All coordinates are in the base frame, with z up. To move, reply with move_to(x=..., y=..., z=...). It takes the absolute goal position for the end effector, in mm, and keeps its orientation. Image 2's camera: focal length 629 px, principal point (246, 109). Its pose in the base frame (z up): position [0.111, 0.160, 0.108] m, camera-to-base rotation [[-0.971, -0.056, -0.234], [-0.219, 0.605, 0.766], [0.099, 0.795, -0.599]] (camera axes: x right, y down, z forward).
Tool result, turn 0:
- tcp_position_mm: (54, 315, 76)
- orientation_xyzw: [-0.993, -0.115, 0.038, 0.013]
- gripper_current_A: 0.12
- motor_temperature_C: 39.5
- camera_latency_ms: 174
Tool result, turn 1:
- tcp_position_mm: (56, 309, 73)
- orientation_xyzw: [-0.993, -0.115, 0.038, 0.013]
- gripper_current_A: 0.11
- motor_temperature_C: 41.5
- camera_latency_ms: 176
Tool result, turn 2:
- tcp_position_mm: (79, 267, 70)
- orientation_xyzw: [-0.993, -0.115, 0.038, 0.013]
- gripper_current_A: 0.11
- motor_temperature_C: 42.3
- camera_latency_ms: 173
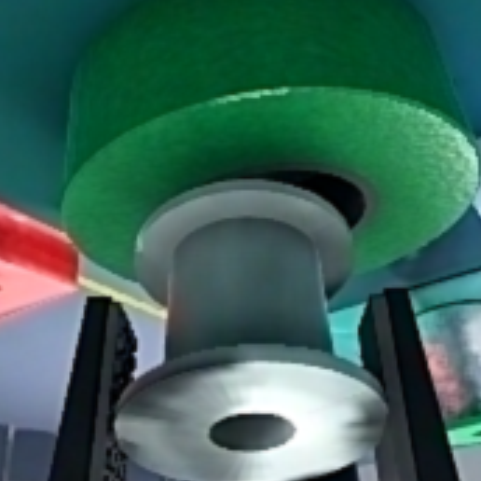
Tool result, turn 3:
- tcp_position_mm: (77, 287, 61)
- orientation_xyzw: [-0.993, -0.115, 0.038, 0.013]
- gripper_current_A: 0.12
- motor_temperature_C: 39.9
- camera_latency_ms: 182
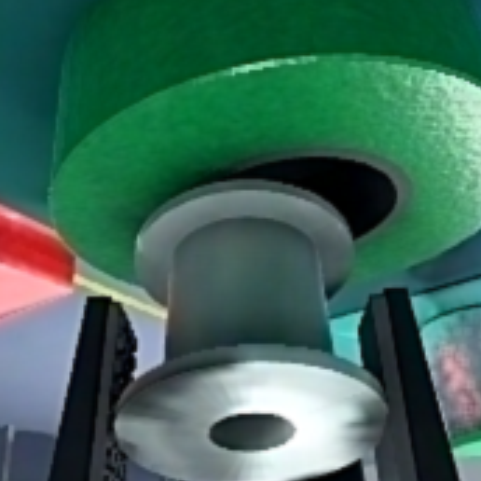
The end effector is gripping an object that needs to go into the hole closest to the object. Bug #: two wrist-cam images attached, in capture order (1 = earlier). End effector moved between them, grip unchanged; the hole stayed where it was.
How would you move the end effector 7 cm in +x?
move_to(x=147, y=287, z=61)
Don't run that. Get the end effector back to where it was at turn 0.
move_to(x=54, y=315, z=76)
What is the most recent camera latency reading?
182 ms
